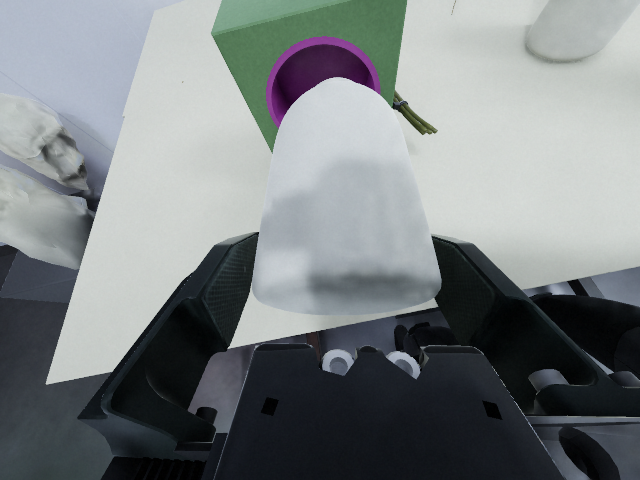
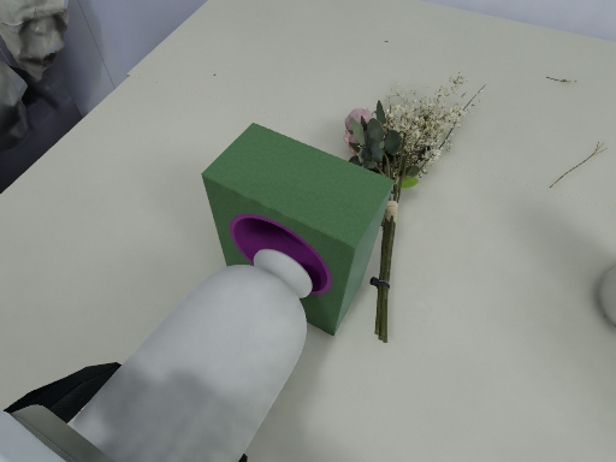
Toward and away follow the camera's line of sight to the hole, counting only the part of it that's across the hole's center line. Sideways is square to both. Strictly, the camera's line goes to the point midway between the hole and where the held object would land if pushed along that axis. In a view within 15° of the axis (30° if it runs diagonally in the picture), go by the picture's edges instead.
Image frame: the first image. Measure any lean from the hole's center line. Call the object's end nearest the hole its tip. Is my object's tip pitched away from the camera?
Yes.
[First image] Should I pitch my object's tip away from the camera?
No.
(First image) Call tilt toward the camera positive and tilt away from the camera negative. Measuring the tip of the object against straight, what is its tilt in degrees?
-6°
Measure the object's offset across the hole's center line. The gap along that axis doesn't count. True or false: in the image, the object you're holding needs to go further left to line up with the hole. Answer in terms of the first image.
True
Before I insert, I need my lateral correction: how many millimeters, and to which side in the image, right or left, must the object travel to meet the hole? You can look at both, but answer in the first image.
9.1 mm, left
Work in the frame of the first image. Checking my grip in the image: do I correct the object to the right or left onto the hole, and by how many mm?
Left, 9.1 mm
